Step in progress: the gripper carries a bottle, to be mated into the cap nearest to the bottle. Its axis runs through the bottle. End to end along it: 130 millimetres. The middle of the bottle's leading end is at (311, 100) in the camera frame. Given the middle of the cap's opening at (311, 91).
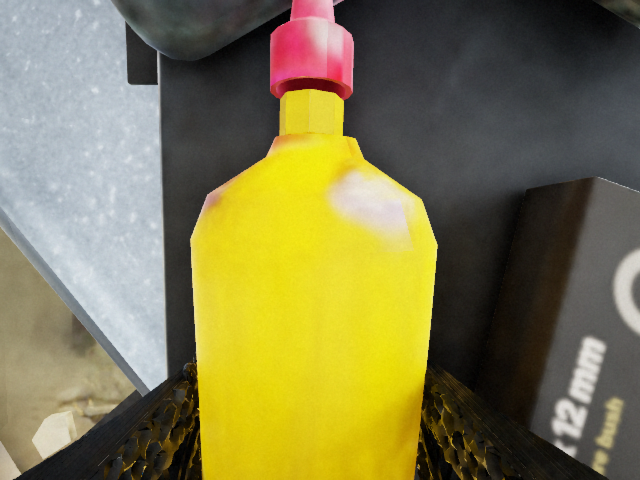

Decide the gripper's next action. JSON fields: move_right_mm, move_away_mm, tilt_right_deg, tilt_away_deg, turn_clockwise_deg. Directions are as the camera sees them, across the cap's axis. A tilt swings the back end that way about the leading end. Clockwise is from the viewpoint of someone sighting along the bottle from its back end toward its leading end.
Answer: {"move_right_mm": -0.3, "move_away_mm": 0.6, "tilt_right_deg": -1, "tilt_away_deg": 0, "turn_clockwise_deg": 0}
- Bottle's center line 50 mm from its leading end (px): (306, 300)
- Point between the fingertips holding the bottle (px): (310, 363)
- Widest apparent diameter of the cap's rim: 70 px
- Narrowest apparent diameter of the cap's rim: 25 px
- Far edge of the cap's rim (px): (310, 103)
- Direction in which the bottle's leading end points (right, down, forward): [0.03, -0.99, -0.13]
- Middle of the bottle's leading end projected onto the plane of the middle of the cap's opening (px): (312, 90)
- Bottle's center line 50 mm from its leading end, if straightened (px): (305, 301)
